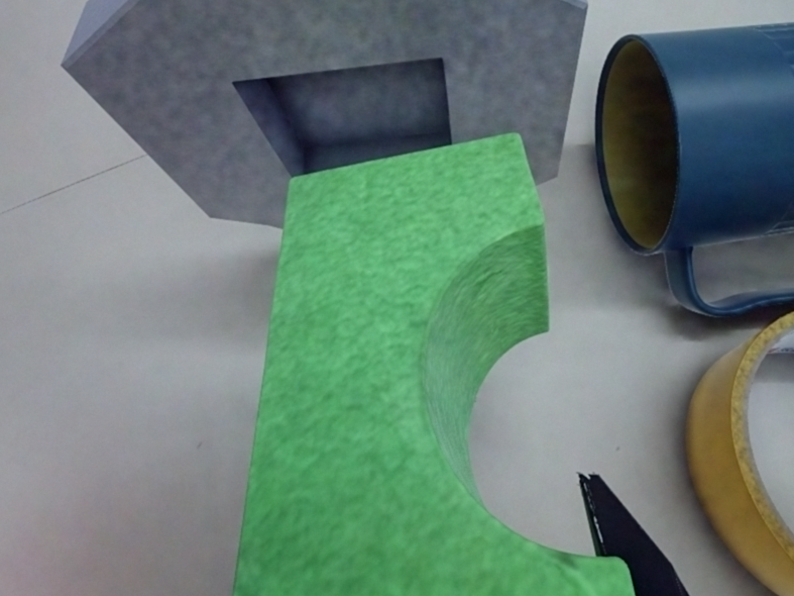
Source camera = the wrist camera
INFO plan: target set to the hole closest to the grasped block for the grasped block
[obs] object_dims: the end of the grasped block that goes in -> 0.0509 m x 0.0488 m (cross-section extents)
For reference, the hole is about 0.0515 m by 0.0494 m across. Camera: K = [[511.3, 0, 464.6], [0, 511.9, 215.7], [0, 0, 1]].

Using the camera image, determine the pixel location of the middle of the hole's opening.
(360, 134)

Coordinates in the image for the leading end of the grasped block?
(427, 220)

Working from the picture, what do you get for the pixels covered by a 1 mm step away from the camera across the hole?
2.3

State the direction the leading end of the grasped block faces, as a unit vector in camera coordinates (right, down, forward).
[-0.11, -0.78, 0.61]

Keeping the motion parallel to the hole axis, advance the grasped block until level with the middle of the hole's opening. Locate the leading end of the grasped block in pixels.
(420, 123)

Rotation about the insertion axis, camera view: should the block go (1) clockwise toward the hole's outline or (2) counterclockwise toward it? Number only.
1

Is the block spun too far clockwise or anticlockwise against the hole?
anticlockwise

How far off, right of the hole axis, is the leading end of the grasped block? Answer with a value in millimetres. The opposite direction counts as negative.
17

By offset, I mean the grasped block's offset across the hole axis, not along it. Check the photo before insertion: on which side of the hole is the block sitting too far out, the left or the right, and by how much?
The right, 17 mm

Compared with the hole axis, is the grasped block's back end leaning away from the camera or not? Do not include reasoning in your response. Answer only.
no

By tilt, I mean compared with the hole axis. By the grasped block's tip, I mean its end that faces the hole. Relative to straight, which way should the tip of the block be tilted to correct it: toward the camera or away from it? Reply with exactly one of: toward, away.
toward

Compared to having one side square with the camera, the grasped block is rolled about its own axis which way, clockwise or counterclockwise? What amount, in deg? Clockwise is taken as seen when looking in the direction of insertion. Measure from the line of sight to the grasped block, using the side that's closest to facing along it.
counterclockwise, 10 degrees

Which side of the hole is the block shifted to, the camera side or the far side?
The camera side, 4 mm.

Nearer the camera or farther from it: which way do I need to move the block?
Farther from it.
